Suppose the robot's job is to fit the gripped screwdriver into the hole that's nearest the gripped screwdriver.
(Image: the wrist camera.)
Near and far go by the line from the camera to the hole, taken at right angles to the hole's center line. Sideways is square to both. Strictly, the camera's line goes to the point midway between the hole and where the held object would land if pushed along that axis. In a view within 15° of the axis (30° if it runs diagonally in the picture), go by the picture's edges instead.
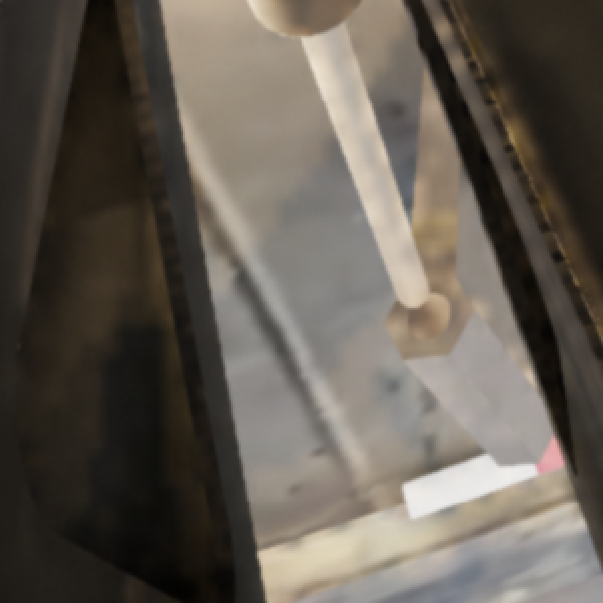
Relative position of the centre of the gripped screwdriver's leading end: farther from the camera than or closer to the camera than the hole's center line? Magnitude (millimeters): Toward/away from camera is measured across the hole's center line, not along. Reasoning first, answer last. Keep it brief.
Leading end at (413, 293), hole at (429, 315)
Gap along the axis ≈ 2.8 mm
Pushed straight in, it lands at (420, 302)
Its miss has a component of 15.4 px farther from the camera
Scale that way ≈ 6.24 px/mm
Offset = 15.4 / 6.24 = 2.5 mm
Final answer: 2.5 mm farther
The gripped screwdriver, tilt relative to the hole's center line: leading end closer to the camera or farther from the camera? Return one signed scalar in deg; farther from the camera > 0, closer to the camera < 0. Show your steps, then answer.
Leading end at (413, 293)
50 mm back along its center line: (352, 126)
If it were straight, that would be at (256, 101)
The difference has a component of 71.5 px closer to the camera
At about 6.86 px/mm, that's 71.5 / 6.86 = 10.4 mm
Its tail end leans asin(10.4 / 50) = 12° that way, so its leading end points farther from the camera
Final answer: +12
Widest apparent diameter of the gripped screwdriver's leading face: 33 px
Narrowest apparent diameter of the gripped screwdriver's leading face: 30 px
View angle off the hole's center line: 32 deg
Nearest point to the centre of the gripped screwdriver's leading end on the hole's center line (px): (421, 307)
